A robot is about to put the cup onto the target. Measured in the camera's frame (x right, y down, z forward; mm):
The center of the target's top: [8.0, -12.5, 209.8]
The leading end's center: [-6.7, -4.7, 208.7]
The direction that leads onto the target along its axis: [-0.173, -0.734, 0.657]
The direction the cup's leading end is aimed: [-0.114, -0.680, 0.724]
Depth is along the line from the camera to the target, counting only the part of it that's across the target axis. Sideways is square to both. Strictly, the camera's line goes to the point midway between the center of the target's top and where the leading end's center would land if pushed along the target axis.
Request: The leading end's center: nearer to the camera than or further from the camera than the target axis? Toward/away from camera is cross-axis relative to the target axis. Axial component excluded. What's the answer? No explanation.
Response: Further
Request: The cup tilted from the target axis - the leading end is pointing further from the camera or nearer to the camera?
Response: Further
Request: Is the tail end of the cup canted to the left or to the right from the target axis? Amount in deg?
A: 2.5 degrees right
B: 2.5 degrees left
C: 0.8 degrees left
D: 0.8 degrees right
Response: B
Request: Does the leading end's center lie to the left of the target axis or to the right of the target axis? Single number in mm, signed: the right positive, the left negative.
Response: -16.1
